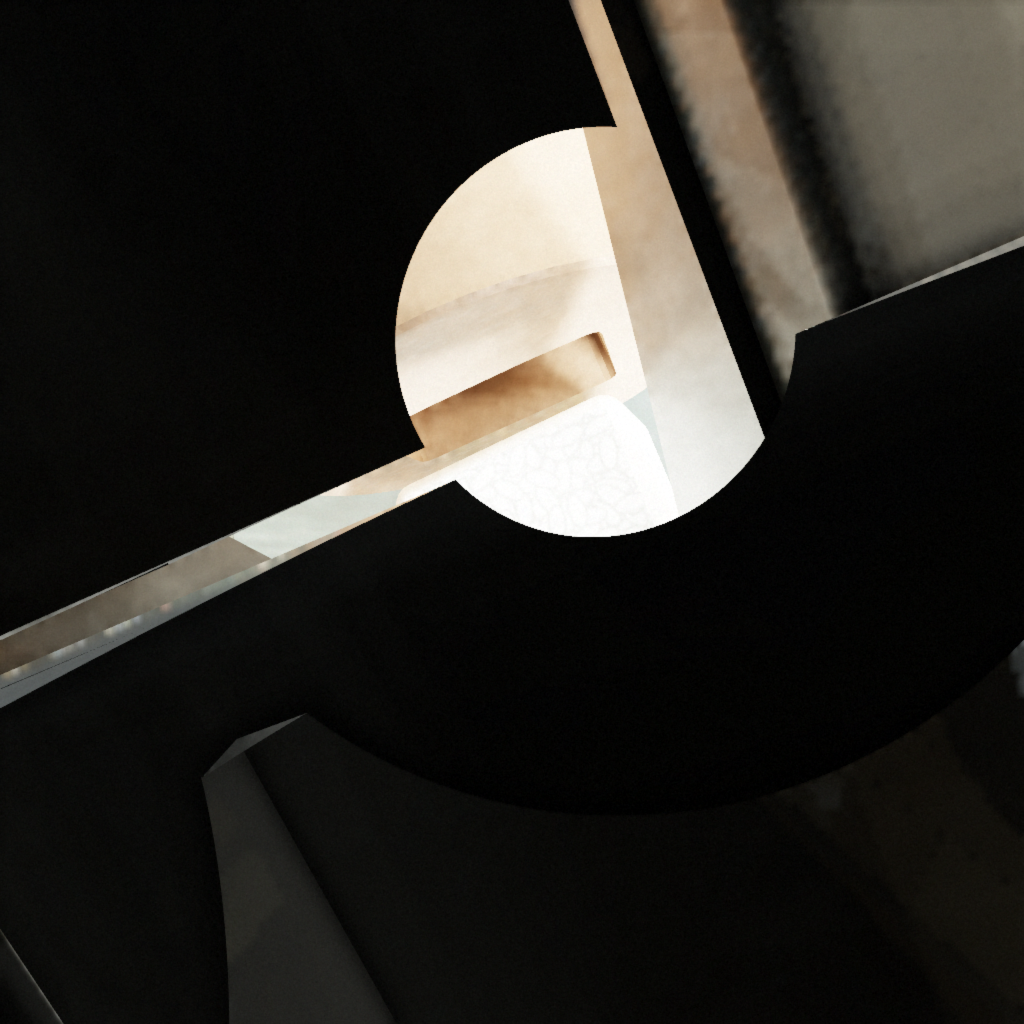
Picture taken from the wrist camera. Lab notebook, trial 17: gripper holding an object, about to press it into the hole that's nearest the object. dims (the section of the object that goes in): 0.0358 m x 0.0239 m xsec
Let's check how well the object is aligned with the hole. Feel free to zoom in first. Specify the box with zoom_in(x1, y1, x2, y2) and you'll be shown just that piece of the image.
zoom_in(240, 260, 650, 670)
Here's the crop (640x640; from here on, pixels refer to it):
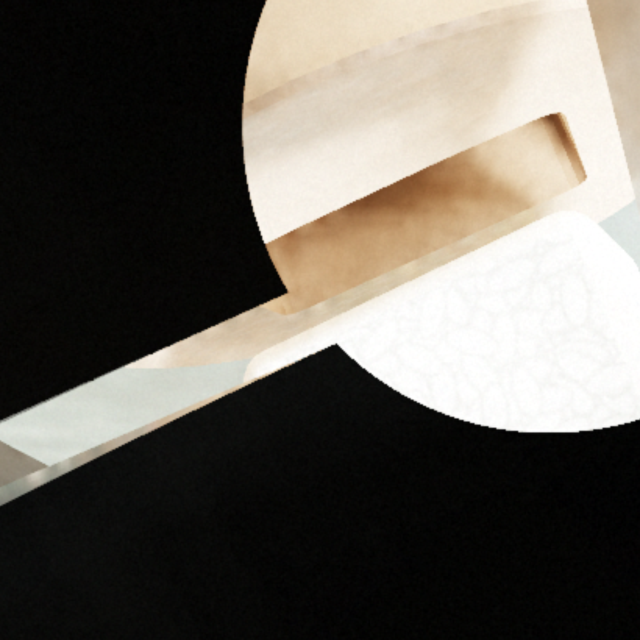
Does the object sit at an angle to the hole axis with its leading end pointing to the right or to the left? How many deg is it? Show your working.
Leading end at (436, 297)
10 mm back along its center line: (473, 392)
If it were straight, that would be at (473, 392)
The difference has a component of 0.1 px to the right
At about 10.43 px/mm, that's 0.1 / 10.43 = 0.0 mm
Its tail end leans asin(0.0 / 10) = 0° that way
=> 0°
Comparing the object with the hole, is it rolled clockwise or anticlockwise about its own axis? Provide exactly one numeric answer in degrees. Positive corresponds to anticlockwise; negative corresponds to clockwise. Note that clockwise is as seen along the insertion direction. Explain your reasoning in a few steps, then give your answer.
Across its leading end, its midline runs from (289, 367) to (599, 220)
Matched to the hole, that would run from (281, 366) to (601, 224)
So it's rolled about 6° anticlockwise
=> 6
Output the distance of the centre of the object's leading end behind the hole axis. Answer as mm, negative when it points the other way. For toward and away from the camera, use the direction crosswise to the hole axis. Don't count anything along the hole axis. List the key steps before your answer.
Leading end at (436, 297), hole at (404, 226)
Gap along the axis ≈ 8.0 mm
Pushed straight in, it lands at (407, 224)
Its miss has a component of 0.7 px toward the viewer
Scale that way ≈ 3.14 px/mm
Offset = 0.7 / 3.14 = 0.2 mm
=> -0.2
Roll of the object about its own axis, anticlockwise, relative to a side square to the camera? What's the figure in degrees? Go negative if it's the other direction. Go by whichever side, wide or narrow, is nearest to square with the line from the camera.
15
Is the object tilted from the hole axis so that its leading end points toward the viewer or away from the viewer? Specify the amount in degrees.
0°
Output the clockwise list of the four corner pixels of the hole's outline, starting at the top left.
(188, 278), (561, 104), (589, 181), (288, 317)
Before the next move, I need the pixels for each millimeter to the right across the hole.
10.1
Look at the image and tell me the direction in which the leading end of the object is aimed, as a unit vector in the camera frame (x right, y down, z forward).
[-0.35, -0.92, 0.16]
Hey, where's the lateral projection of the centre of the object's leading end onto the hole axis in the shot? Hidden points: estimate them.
(433, 299)
